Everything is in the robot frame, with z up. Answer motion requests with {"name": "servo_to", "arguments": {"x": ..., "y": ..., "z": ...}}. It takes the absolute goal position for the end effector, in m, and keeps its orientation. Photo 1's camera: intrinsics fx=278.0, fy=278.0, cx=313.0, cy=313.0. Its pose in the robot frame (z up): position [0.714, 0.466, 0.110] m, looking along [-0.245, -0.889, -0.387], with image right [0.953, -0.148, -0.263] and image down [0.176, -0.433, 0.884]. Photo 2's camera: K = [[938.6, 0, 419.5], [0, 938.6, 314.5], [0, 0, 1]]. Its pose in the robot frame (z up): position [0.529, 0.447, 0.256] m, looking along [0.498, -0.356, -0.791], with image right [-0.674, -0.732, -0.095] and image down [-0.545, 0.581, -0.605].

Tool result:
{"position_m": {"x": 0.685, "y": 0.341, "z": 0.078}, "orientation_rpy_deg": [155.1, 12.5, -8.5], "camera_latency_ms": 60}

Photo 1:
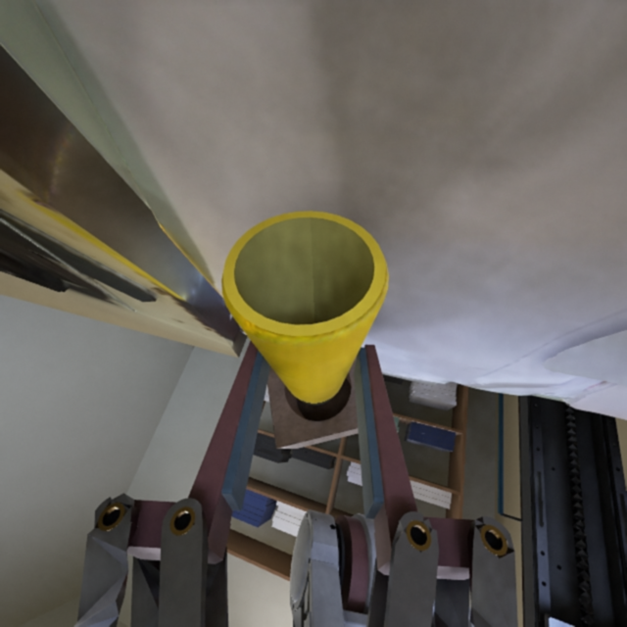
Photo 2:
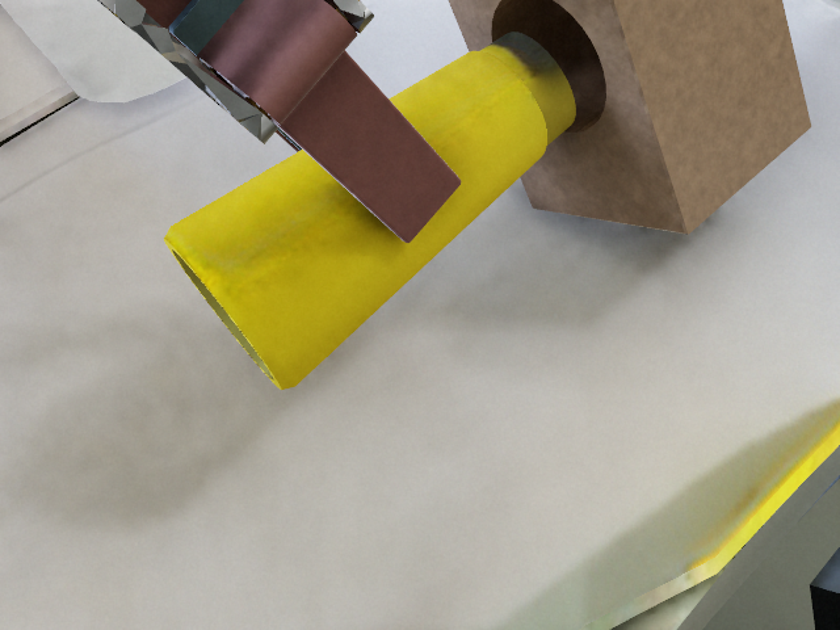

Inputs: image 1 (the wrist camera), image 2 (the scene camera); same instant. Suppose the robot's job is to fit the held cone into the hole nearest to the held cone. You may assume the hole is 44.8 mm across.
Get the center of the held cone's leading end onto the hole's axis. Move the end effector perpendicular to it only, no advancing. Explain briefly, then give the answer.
Now at {"x": 0.685, "y": 0.341, "z": 0.078}
Move by {"x": 0.001, "y": 0.000, "z": 0.002}
x: 0.685 + 0.001 = 0.686
y: 0.341 + 0.000 = 0.341
z: 0.078 + 0.002 = 0.080
=> {"name": "servo_to", "arguments": {"x": 0.686, "y": 0.341, "z": 0.080}}
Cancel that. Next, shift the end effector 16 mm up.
{"name": "servo_to", "arguments": {"x": 0.685, "y": 0.341, "z": 0.094}}
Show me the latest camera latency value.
60 ms
